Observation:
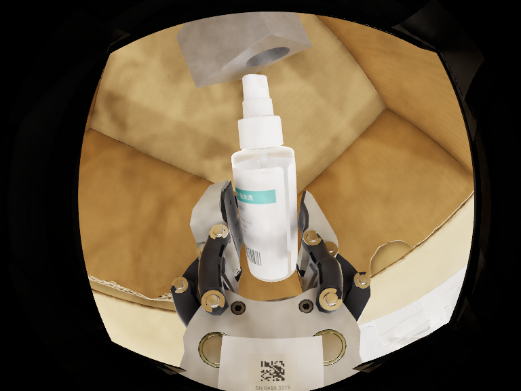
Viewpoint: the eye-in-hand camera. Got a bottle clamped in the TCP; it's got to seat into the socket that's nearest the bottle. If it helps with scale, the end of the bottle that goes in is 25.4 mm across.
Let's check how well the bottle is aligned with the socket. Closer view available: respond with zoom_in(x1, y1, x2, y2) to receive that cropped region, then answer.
zoom_in(150, 0, 410, 260)
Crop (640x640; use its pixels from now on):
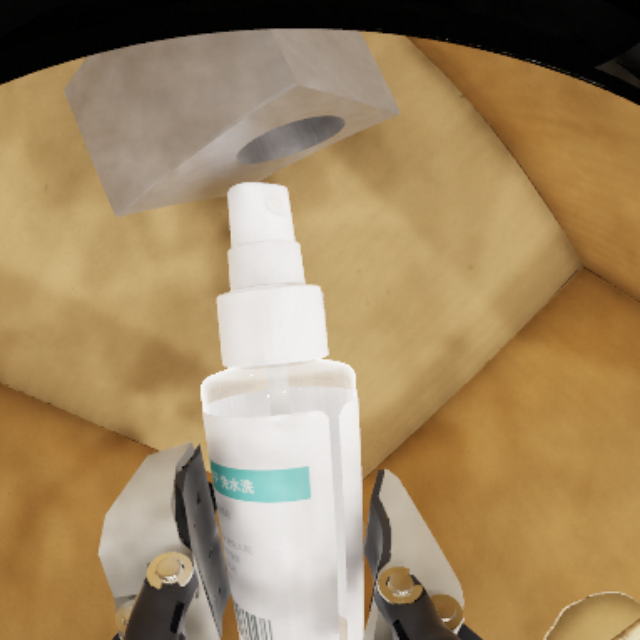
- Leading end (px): (257, 188)
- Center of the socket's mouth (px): (290, 140)
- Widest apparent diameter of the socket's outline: 115 px
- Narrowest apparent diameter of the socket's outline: 31 px
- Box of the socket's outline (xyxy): [236, 115, 345, 163]
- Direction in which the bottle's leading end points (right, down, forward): [-0.10, -0.93, -0.34]
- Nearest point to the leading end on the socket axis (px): (301, 166)
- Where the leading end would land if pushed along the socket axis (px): (246, 163)
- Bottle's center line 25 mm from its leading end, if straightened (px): (293, 276)

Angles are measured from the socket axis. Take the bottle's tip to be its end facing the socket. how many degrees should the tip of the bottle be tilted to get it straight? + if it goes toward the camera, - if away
+6.8°

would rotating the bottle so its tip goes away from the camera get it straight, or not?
no

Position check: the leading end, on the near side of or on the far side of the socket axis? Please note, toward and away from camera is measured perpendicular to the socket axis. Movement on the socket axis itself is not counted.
Far side

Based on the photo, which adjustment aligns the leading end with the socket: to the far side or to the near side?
Near side

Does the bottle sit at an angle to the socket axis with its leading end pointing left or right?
Right

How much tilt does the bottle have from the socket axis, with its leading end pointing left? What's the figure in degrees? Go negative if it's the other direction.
-14.5
